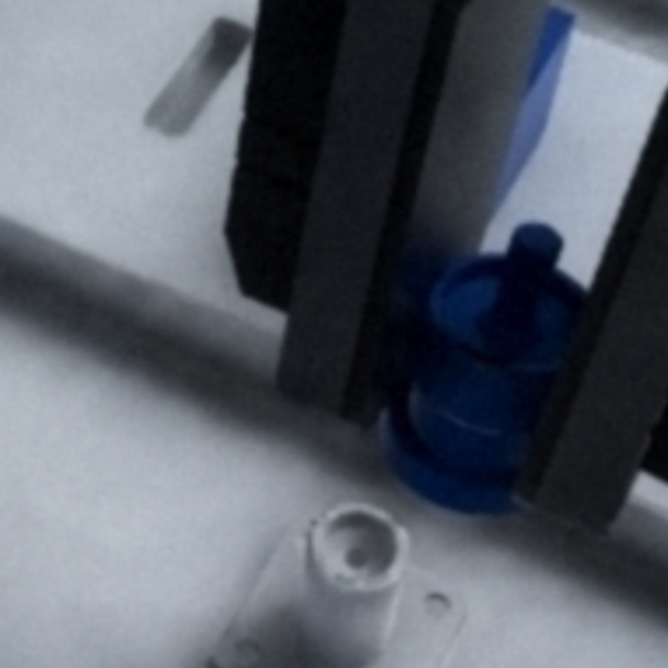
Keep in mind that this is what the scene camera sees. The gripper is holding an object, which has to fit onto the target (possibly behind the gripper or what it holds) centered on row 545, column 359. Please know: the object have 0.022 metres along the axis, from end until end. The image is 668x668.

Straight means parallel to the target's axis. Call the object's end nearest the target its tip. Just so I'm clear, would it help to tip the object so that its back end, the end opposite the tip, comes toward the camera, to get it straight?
Yes
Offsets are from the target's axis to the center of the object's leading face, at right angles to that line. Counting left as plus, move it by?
7 mm
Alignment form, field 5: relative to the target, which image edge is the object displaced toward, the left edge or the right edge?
Right edge
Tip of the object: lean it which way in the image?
Right
